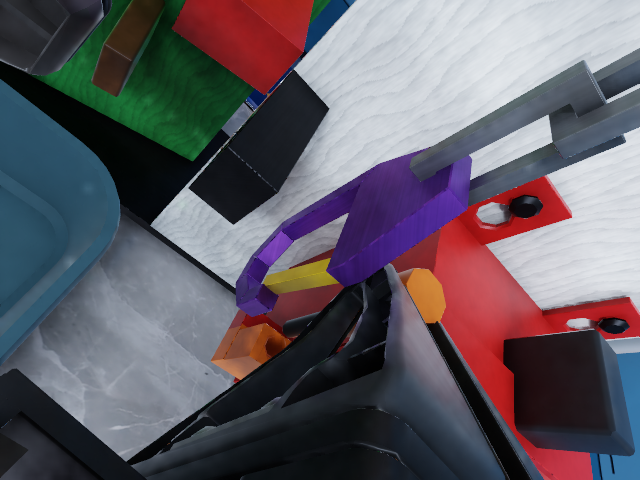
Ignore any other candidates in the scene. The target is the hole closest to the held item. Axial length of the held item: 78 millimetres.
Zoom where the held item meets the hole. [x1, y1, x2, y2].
[230, 280, 330, 380]
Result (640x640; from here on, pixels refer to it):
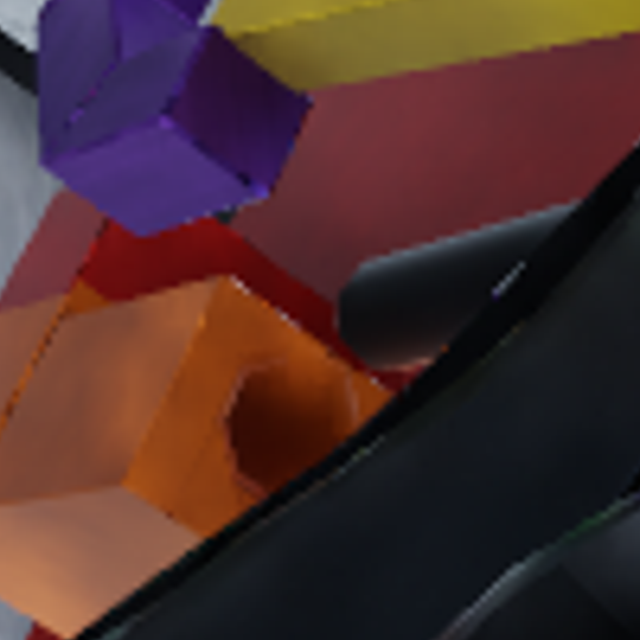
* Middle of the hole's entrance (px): [291, 426]
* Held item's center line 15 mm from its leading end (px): [473, 293]
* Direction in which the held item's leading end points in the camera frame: [-0.57, 0.31, 0.76]
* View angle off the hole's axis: 34.3°
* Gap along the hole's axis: 10.1 mm
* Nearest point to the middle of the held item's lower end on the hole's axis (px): [374, 410]
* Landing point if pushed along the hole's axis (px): [274, 342]
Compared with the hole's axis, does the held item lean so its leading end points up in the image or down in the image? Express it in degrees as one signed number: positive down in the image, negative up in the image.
-0.1
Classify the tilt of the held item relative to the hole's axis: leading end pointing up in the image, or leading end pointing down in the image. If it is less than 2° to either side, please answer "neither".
neither
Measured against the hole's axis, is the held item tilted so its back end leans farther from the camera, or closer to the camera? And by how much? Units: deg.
Closer, 5.9°
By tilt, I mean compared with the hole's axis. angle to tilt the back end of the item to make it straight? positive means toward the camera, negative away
-5.9°
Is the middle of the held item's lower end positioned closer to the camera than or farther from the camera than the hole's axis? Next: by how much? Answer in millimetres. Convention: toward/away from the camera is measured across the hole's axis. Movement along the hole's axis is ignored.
Closer, 0.2 mm
